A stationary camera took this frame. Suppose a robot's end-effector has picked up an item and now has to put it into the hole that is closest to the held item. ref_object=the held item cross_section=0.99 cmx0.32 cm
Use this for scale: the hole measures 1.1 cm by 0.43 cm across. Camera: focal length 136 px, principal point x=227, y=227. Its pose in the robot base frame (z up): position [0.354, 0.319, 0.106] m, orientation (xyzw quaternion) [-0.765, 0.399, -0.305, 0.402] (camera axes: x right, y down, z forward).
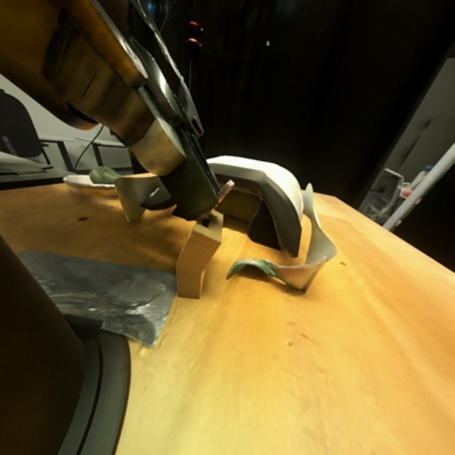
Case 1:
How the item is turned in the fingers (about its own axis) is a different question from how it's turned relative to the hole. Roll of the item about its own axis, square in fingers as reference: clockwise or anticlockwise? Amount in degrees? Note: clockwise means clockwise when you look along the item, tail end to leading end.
Can't tell exactly from this view: somewhere between 5 degrees clockwise and 24 degrees anticlockwise. A closer look or another angle would help.
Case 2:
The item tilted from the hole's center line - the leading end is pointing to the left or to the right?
left
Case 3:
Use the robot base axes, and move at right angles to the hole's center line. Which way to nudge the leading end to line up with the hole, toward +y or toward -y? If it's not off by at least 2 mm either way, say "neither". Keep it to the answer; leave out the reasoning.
-y
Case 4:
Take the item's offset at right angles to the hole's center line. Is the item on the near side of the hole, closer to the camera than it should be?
No
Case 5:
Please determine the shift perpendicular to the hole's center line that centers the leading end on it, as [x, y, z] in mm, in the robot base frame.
[-2.0, -3.4, -0.6]
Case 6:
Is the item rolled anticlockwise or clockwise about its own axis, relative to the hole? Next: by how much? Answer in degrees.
Unclear from this view: somewhere between 14 degrees clockwise and 14 degrees anticlockwise. A closer look or another angle would help.
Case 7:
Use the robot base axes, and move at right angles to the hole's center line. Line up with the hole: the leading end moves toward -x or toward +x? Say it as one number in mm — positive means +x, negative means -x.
-2.0
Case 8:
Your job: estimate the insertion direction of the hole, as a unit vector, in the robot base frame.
[-0.21, 0.30, -0.93]
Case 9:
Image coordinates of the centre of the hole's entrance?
x=205, y=222
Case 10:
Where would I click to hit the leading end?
x=205, y=213
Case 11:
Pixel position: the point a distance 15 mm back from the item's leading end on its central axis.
x=221, y=194
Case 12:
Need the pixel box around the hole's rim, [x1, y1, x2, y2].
[200, 217, 210, 228]
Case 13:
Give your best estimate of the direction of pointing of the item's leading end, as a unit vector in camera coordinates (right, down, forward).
[-0.64, 0.67, 0.37]
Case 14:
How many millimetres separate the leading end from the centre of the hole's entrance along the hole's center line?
3.5 mm
